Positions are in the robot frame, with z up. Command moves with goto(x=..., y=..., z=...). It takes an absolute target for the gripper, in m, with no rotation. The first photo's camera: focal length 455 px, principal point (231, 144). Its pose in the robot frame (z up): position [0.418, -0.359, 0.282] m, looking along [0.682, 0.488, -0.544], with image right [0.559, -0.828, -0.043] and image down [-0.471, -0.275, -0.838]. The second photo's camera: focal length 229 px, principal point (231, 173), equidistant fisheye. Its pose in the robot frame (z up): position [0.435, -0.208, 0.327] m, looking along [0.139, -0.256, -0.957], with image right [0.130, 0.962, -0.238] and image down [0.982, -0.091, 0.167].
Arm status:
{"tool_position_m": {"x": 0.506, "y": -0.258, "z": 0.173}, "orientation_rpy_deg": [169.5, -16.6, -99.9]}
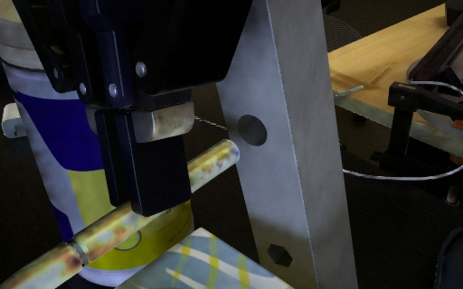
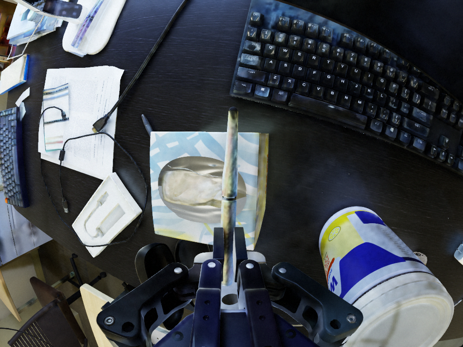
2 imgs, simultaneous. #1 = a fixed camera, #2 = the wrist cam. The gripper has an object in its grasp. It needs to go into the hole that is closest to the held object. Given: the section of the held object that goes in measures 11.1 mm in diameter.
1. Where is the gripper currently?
{"x": 0.506, "y": -0.258, "z": 0.173}
